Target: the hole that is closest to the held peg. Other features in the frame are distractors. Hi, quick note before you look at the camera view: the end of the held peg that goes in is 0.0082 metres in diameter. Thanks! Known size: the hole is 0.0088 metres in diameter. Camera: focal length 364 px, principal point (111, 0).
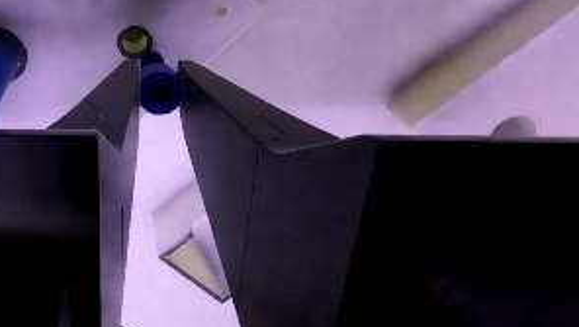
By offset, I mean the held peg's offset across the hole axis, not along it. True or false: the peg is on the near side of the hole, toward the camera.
False

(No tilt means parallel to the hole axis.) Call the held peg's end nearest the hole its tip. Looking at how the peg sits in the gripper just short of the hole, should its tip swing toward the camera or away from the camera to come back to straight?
Its tip should swing 9.1° toward the camera.

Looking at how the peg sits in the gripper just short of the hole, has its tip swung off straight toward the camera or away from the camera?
Its tip has swung 9.1° away from the camera.

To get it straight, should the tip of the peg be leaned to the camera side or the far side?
Lean it 9.1° to the camera side.

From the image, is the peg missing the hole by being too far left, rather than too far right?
No

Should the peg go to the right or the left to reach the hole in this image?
The left

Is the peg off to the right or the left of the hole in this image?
The right
